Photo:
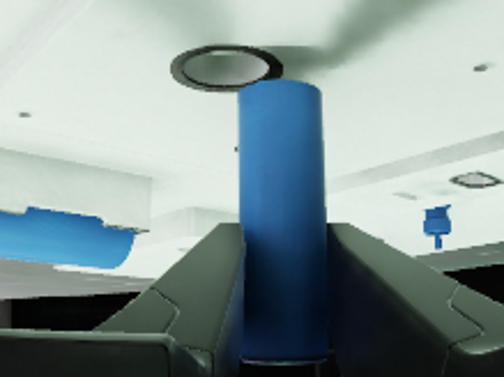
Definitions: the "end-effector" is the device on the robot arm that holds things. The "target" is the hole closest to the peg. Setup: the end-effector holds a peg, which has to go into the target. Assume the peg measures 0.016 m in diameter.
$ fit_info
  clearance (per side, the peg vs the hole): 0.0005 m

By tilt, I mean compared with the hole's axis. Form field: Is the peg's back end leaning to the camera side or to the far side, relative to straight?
The back end leans 5° to the far side.
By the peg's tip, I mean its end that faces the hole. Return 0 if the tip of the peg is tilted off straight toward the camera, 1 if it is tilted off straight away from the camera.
0
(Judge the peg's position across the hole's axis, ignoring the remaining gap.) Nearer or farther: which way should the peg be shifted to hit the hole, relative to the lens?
Farther
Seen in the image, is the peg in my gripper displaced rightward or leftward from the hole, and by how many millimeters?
Rightward, 10.3 mm
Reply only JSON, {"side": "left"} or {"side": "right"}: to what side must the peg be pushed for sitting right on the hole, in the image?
{"side": "left"}
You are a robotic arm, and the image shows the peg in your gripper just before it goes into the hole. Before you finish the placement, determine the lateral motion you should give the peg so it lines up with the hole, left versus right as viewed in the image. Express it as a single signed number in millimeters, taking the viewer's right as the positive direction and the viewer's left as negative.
-10.3 mm
